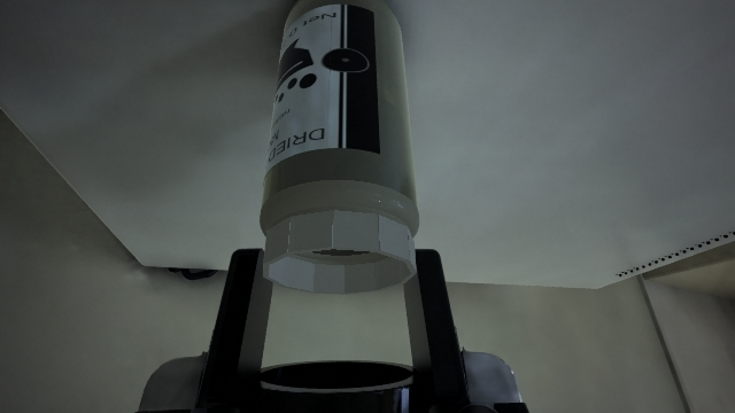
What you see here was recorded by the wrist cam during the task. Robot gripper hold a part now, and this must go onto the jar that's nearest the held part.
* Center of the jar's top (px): (339, 275)
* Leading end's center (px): (336, 372)
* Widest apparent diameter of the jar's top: 154 px
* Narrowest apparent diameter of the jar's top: 47 px
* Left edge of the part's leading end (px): (244, 374)
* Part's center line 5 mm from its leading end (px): (336, 395)
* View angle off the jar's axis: 73°
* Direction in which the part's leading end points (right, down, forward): [0.00, -0.96, 0.26]
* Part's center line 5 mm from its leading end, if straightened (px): (336, 395)
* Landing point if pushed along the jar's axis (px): (338, 284)

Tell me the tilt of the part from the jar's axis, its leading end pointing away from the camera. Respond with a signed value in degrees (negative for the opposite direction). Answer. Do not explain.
-12

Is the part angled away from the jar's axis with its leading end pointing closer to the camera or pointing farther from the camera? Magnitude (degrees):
12° closer

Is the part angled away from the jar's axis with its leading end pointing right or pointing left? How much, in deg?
0°

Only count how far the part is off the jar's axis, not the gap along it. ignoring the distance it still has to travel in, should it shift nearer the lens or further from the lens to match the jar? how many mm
nearer the lens, 9 mm

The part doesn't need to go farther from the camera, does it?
No, it doesn't.
